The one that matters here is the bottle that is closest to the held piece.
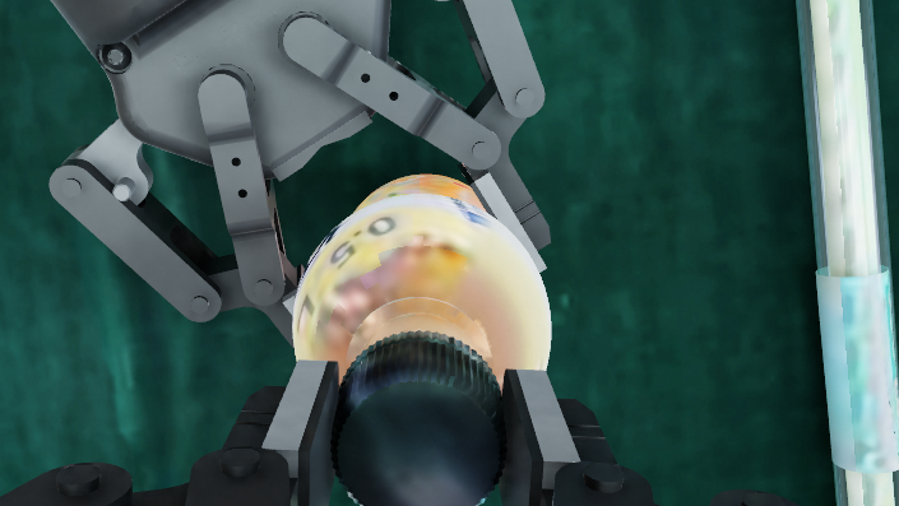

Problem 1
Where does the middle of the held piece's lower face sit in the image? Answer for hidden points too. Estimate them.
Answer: [419, 407]
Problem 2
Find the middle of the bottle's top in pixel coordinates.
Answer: [418, 393]
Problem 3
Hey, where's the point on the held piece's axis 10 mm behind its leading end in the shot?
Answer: [419, 434]
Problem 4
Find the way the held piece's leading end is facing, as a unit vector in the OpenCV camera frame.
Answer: [0.01, -0.28, 0.96]
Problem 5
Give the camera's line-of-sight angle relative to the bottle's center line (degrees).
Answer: 17
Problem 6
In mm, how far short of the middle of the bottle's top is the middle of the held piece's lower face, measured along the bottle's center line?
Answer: 7.4 mm
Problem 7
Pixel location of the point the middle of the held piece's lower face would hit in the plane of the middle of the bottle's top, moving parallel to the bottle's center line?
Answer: [420, 395]
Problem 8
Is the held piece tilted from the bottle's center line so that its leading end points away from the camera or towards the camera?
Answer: Towards
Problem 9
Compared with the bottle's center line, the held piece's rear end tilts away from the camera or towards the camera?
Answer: Away
